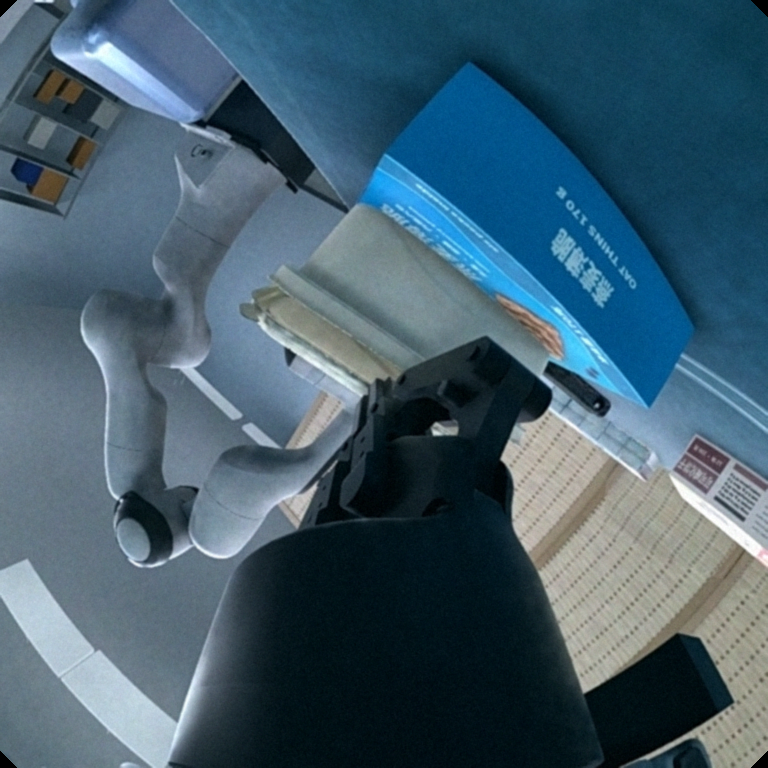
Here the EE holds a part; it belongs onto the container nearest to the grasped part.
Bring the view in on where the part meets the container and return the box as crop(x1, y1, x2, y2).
crop(170, 70, 640, 540)
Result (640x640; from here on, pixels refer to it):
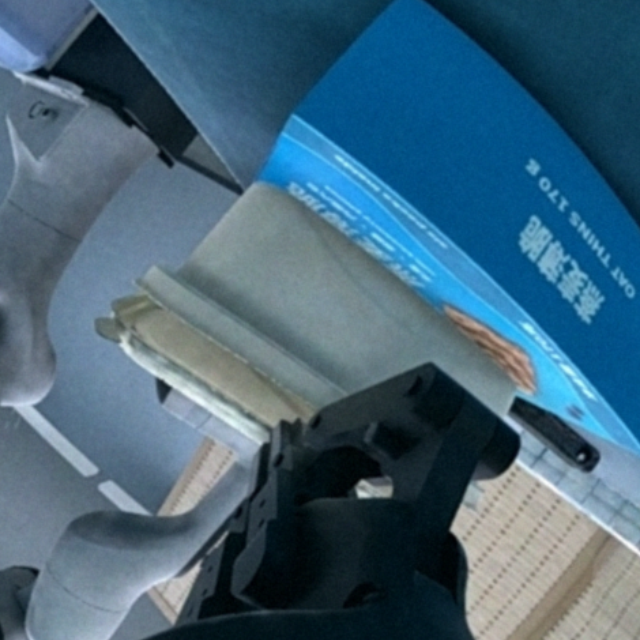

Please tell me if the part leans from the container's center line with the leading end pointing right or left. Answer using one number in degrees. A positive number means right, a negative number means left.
+1

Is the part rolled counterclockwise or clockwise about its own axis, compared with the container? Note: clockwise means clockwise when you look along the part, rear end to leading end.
Counterclockwise

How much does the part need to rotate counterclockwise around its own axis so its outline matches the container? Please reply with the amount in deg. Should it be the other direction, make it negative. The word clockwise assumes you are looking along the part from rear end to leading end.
-6

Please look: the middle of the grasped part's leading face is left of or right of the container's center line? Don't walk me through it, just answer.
Left

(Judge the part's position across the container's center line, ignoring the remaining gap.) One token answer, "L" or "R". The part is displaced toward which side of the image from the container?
L
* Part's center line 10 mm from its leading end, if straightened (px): [282, 410]
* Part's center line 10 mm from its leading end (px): [282, 409]
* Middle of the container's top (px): [308, 386]
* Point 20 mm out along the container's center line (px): [283, 421]
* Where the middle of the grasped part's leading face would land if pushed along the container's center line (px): [303, 380]
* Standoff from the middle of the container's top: 9 mm

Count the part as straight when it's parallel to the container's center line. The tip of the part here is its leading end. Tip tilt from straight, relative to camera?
6° toward the camera.

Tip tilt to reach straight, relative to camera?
6° away from the camera.
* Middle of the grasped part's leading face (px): [293, 394]
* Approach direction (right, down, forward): [0.58, -0.80, -0.16]
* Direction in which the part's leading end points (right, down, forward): [0.58, -0.77, -0.26]
